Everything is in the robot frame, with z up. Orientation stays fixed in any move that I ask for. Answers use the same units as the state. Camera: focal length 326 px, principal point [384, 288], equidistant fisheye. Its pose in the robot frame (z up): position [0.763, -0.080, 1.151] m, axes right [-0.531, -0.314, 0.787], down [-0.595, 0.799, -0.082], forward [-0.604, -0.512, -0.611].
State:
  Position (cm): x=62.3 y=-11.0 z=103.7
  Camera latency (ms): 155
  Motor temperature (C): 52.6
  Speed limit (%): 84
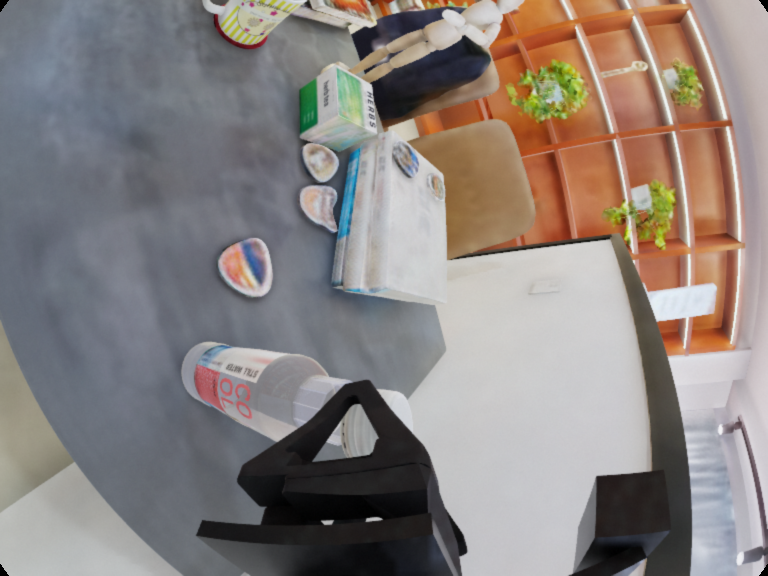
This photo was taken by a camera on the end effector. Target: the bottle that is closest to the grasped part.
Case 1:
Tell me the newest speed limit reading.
84%
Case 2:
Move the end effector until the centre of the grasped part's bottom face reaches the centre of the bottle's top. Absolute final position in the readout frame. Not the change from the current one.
x=63.2 y=-11.5 z=103.1
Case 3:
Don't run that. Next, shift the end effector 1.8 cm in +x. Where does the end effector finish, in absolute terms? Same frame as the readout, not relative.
x=64.1 y=-11.0 z=103.7
